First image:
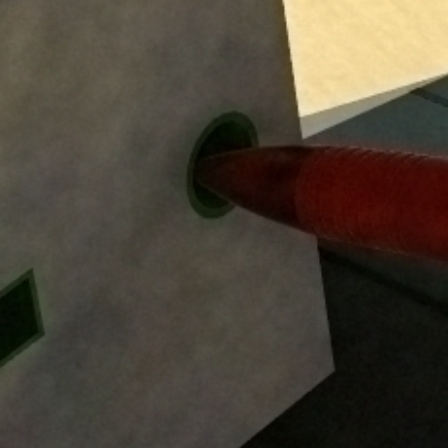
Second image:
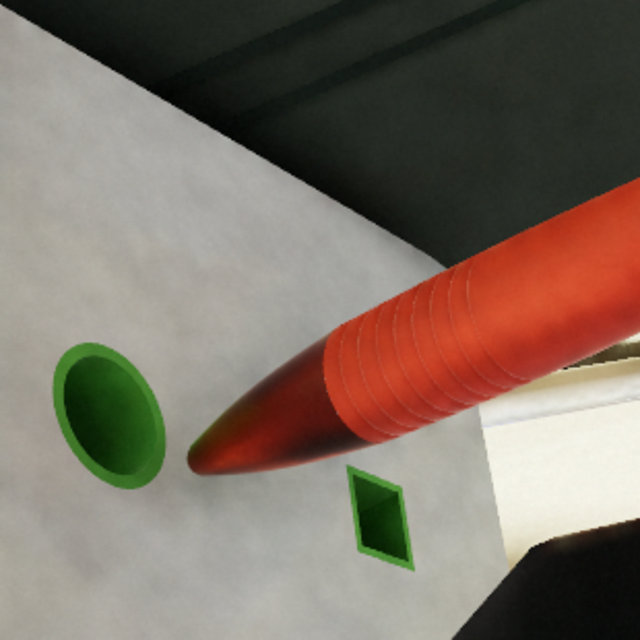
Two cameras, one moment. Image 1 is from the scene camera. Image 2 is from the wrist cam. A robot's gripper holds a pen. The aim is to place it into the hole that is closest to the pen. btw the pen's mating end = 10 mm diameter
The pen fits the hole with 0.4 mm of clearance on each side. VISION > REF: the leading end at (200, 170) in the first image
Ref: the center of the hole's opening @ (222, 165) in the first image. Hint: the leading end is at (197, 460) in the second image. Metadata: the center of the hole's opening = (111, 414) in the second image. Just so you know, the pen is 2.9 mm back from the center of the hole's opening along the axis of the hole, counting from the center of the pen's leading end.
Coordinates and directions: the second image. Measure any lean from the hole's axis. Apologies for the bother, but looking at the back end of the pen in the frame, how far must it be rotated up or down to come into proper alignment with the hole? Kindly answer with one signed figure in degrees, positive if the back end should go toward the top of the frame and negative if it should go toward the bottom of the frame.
+3°

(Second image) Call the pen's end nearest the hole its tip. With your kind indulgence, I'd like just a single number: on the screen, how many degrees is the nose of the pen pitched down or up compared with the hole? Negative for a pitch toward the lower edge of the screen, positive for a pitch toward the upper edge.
+3°

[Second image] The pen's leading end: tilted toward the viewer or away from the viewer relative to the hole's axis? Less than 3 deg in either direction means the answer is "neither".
Away

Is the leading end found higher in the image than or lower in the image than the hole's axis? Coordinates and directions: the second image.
Lower

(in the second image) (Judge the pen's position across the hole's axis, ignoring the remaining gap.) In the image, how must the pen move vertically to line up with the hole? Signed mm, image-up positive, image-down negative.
+7 mm

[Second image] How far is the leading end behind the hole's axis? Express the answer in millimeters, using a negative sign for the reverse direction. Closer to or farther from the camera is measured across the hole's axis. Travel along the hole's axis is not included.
3

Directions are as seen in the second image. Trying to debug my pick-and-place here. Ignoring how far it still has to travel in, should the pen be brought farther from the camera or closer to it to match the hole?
Closer

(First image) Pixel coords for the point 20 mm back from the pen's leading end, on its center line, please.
(337, 192)

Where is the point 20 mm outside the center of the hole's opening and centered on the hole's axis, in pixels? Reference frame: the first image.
(352, 210)

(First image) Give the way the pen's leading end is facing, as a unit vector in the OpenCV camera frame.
[-0.78, -0.11, 0.61]

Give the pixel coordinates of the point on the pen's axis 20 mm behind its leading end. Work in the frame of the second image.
(387, 372)

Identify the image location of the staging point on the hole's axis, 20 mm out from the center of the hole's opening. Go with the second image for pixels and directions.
(313, 304)

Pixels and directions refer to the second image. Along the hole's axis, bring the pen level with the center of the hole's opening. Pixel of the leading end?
(168, 476)

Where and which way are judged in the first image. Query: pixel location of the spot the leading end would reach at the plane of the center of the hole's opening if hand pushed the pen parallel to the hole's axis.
(182, 164)
